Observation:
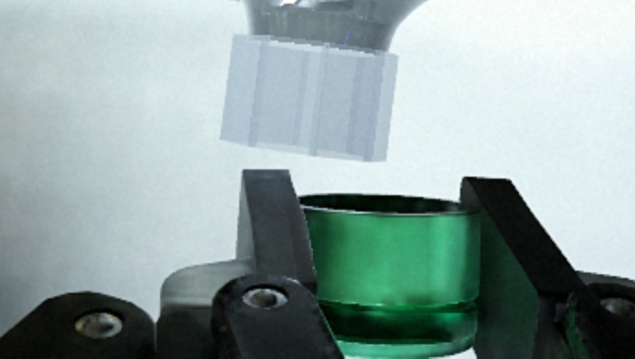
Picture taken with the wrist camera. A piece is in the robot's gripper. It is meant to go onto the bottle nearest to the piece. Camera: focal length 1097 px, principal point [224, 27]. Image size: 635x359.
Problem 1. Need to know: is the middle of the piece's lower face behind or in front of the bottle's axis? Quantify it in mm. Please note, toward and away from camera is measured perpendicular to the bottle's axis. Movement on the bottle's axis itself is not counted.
Unclear from this view: somewhere between 8.0 mm in front and 12.0 mm behind. I'd look again from closer, or from another side.
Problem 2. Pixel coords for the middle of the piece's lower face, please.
[378, 202]
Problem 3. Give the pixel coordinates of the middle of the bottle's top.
[302, 150]
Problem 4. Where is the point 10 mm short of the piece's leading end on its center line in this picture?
[377, 269]
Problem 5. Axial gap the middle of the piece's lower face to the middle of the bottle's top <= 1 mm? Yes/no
No
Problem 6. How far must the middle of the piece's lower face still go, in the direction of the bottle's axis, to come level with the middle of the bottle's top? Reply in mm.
6.2 mm
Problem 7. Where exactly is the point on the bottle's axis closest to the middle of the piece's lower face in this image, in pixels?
[297, 191]
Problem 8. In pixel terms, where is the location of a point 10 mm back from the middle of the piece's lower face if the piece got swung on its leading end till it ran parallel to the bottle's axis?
[370, 269]
